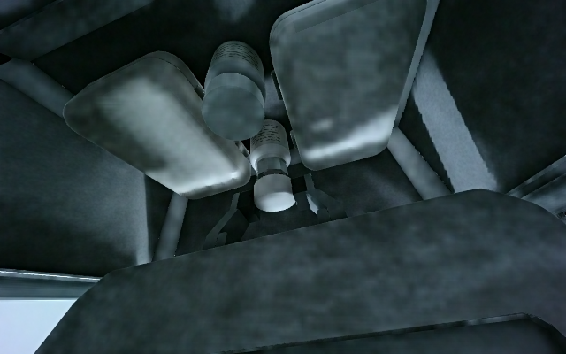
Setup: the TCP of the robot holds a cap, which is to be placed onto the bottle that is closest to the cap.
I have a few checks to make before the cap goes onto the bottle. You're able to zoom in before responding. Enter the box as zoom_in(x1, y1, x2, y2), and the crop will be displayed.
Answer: zoom_in(220, 140, 320, 240)
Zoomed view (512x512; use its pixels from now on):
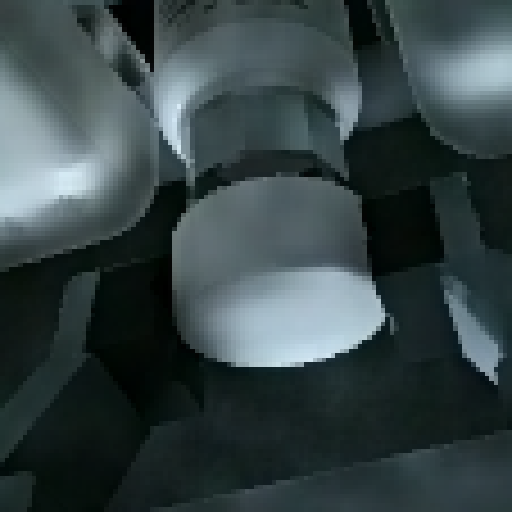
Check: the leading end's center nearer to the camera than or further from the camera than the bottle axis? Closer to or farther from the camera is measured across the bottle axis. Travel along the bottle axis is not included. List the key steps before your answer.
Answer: Leading end at (275, 235), bottle at (268, 199)
Gap along the axis ≈ 5.5 mm
Pushed straight on, it lands at (272, 205)
Its miss has a component of 7.0 px further from the camera
Scale that way ≈ 3.99 px/mm
Offset = 7.0 / 3.99 = 1.8 mm
Final answer: further
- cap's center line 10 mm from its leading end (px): (281, 295)
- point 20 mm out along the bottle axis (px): (279, 317)
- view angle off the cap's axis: 57°
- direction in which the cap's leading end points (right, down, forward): [-0.12, -0.80, 0.58]
